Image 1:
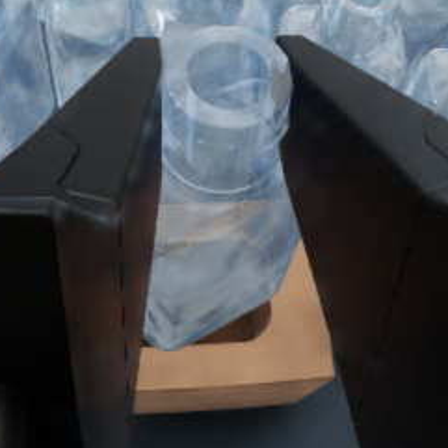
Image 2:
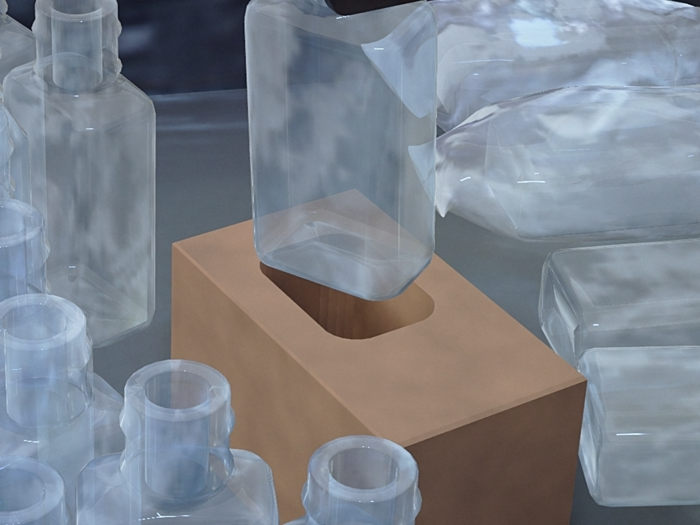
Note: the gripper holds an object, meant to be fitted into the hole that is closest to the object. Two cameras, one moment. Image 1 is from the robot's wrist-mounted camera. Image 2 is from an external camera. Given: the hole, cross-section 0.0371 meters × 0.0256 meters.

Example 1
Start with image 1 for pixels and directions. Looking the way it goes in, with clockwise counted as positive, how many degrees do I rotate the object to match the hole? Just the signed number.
+26
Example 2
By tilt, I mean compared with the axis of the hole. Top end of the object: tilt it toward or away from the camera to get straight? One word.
toward
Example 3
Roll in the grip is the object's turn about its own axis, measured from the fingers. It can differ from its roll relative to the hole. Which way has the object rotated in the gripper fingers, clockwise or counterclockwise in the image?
Counterclockwise
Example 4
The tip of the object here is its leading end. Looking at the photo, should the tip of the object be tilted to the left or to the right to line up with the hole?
To the left.
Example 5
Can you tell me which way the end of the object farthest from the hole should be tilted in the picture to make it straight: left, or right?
Right
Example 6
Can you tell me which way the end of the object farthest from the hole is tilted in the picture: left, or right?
Left
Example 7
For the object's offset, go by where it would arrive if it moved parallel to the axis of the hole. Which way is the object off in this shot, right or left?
It's off to the right.
